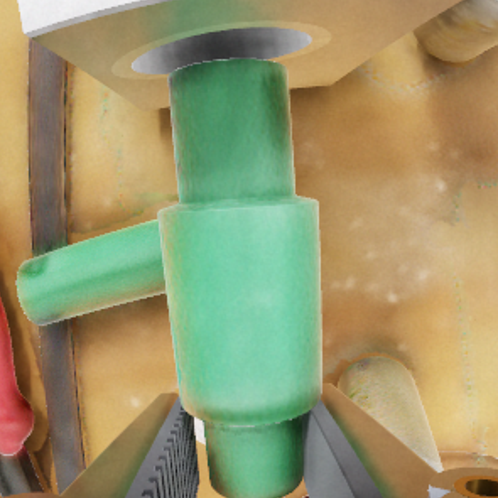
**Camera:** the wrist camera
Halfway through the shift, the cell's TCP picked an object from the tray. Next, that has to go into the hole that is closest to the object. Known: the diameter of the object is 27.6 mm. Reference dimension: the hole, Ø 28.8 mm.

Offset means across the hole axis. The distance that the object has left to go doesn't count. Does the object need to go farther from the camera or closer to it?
Closer to the camera, by 4.3 mm.
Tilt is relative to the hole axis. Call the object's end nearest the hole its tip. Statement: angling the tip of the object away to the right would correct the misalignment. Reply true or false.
false
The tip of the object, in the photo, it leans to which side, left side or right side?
right
